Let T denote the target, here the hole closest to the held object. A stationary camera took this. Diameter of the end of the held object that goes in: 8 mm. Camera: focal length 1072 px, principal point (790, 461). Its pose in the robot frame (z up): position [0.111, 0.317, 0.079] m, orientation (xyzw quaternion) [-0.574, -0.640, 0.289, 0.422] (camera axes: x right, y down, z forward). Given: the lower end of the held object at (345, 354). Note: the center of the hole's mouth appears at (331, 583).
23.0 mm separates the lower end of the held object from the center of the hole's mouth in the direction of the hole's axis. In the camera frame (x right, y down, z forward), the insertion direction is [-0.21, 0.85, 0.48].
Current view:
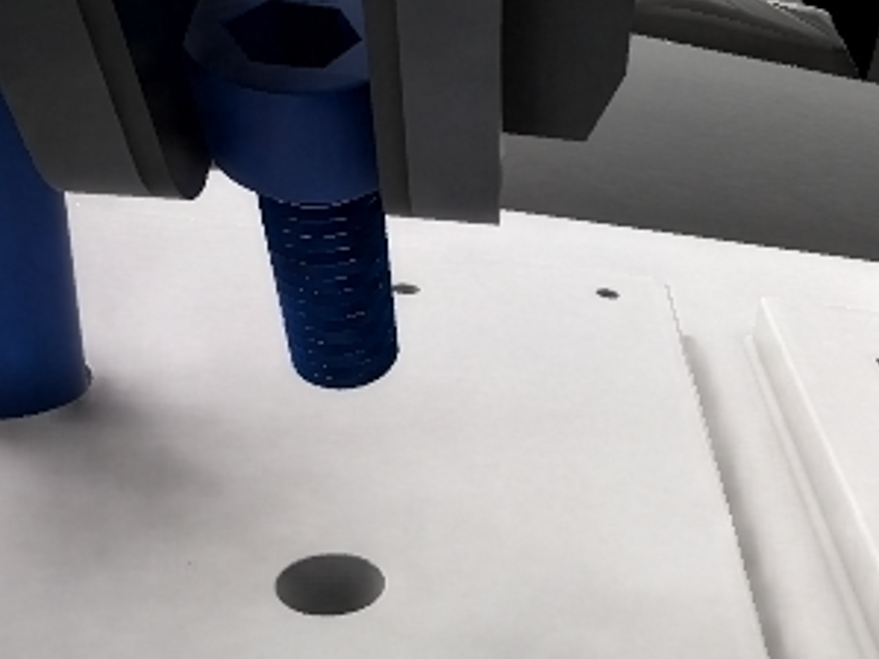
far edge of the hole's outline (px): (331, 553)
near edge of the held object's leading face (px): (347, 392)
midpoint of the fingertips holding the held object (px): (298, 21)
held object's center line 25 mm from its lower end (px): (303, 79)
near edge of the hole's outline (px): (330, 614)
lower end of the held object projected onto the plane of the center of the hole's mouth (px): (343, 583)

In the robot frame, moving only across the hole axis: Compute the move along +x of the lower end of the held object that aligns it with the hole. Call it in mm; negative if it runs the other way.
0.1

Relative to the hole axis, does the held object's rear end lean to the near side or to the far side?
near side

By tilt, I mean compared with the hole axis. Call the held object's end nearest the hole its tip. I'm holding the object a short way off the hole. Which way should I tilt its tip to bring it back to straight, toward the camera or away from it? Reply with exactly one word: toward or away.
toward

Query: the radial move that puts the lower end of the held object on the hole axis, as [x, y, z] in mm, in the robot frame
[0.1, -1.0, 0.0]

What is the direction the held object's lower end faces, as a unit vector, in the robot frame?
[-0.37, -0.02, -0.93]

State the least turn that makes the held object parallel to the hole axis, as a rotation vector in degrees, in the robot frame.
[1, -22, 0]

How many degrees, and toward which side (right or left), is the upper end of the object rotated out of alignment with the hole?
6° to the left

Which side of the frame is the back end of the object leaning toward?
Left

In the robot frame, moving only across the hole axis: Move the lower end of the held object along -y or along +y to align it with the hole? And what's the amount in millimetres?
-y, 1.0 mm

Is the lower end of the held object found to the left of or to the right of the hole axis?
right

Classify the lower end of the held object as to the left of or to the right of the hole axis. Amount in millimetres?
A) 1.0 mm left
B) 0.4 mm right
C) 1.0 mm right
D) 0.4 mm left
C
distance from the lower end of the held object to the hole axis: 1.0 mm
